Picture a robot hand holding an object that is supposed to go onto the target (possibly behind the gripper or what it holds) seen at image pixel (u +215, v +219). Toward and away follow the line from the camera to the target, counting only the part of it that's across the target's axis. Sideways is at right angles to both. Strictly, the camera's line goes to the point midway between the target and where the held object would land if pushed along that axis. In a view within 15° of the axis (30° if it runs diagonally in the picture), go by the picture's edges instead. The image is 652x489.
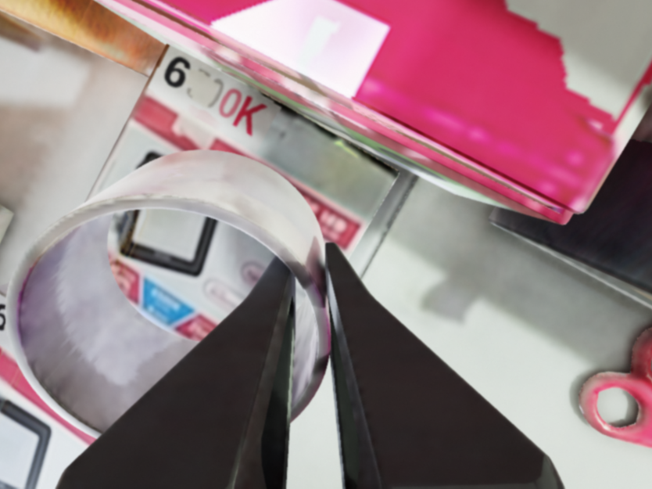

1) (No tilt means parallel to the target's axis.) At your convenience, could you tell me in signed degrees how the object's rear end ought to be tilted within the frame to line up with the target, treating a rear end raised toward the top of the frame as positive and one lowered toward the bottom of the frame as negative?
+18.6°
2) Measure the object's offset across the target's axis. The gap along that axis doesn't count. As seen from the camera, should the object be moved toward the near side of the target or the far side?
far
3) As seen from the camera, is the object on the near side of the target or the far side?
near
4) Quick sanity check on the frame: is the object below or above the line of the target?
Below
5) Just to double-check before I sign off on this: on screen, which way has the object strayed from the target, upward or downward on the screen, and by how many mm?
Downward, 13.2 mm
